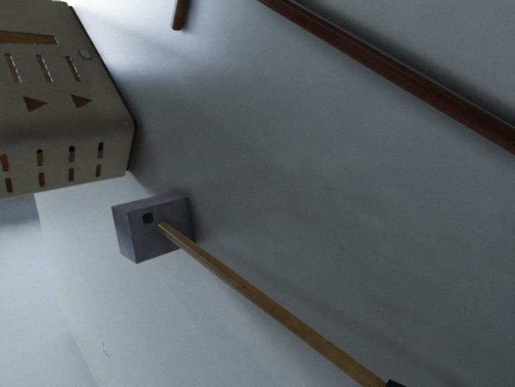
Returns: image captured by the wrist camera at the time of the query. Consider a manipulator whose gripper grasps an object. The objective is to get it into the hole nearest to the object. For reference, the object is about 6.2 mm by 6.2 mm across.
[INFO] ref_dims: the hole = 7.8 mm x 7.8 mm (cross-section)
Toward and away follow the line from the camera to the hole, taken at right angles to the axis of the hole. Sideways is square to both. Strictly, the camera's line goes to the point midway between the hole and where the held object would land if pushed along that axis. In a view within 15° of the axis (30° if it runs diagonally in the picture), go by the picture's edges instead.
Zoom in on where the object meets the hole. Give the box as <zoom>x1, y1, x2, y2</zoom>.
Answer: <zoom>110, 180, 210, 280</zoom>
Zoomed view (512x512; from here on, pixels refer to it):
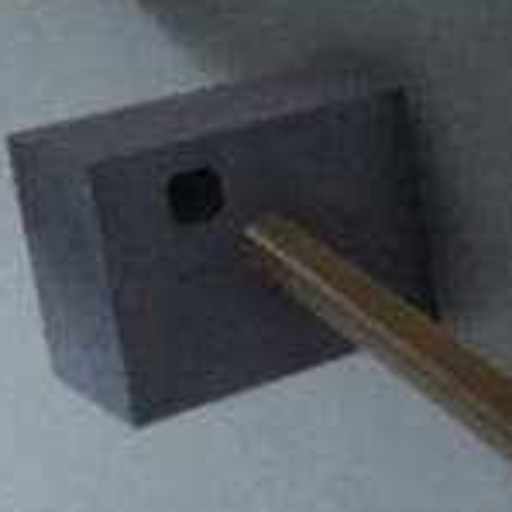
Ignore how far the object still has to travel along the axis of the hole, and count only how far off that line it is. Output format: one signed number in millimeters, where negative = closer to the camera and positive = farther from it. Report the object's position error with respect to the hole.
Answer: 6.1
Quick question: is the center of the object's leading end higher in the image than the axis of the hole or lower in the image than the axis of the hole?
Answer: lower
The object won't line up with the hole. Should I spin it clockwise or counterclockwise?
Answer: Spin it 8° clockwise.
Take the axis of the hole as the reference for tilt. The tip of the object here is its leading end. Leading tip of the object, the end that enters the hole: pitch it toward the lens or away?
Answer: Toward the lens
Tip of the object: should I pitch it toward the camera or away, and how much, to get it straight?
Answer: Toward, 2°
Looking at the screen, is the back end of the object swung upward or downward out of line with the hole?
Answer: downward
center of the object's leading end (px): x=265, y=237
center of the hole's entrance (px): x=195, y=196
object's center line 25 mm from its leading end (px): x=334, y=288
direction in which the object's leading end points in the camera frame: [-0.56, -0.18, 0.81]
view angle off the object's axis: 25°
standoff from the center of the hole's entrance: 12.5 mm
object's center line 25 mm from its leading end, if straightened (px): x=349, y=269
